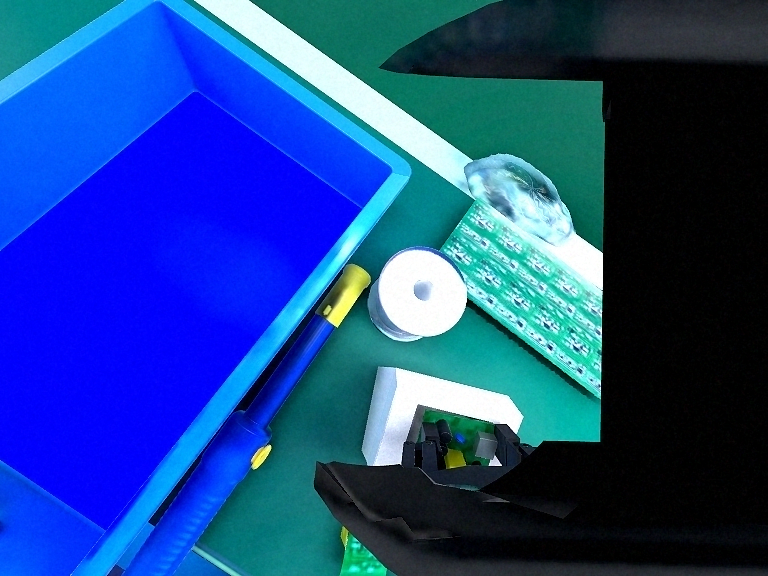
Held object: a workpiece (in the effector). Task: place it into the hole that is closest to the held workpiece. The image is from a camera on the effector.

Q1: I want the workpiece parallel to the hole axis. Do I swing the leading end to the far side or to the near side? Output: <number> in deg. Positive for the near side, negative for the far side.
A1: +1.2

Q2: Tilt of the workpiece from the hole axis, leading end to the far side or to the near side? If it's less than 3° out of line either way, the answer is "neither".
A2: neither

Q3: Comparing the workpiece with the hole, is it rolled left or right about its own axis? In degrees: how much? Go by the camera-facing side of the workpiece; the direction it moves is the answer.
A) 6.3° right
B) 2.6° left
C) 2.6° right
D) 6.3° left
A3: B

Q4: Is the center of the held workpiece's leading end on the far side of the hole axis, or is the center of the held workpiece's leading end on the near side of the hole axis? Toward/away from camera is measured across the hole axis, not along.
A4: Far side

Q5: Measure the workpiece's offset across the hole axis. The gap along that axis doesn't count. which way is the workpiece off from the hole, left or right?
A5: right

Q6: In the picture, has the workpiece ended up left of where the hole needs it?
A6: No

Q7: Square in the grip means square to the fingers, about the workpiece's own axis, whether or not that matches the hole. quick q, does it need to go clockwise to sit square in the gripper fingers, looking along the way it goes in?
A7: no

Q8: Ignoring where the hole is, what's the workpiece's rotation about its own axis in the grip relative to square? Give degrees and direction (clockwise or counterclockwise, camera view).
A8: 11.4° clockwise

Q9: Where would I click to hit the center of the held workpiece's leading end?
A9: (455, 442)

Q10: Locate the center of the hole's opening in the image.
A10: (446, 439)

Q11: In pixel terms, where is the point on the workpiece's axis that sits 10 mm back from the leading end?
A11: (459, 453)

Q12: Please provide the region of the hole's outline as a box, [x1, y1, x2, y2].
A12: [401, 404, 493, 472]

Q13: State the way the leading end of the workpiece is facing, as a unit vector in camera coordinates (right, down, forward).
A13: [0.01, -0.18, 0.98]

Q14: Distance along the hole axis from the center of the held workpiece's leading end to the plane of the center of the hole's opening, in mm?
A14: 2.5 mm

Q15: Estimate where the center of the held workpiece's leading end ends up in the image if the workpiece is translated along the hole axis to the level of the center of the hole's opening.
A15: (454, 439)
